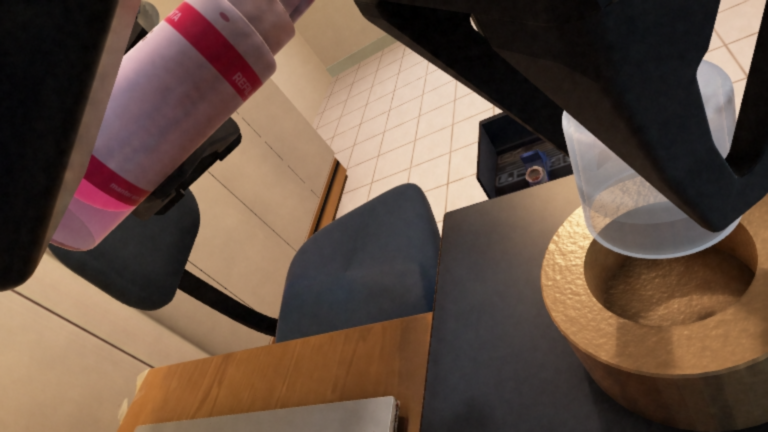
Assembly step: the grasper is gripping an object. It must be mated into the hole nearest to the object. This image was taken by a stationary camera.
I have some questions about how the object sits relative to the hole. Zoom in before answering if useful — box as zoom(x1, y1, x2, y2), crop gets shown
zoom(458, 80, 768, 390)
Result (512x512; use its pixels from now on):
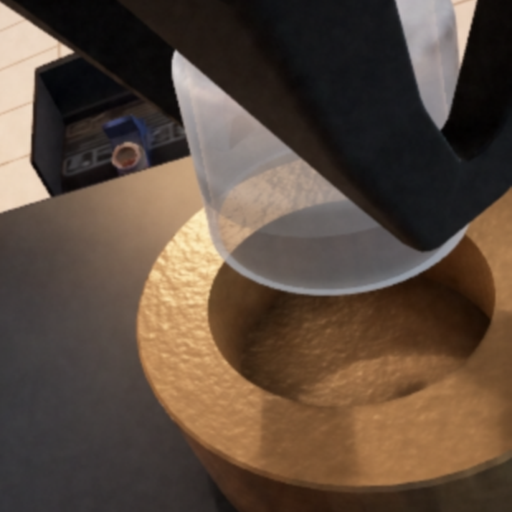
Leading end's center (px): (330, 210)
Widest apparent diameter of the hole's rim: 289 px
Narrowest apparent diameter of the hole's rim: 206 px

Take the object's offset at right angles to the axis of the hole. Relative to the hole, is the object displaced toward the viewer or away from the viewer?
Away from the viewer

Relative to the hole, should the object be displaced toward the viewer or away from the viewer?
Toward the viewer
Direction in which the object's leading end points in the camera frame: [0.44, 0.70, 0.56]

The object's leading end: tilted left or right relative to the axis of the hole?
Left
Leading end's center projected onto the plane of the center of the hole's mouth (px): (343, 249)

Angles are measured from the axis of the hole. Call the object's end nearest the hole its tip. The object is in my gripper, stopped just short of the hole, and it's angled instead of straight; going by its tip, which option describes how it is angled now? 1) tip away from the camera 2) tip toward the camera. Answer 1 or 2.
2
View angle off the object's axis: 46°
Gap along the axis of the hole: 10 mm
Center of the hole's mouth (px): (336, 294)

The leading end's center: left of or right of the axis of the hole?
Right

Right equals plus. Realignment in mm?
-3 mm
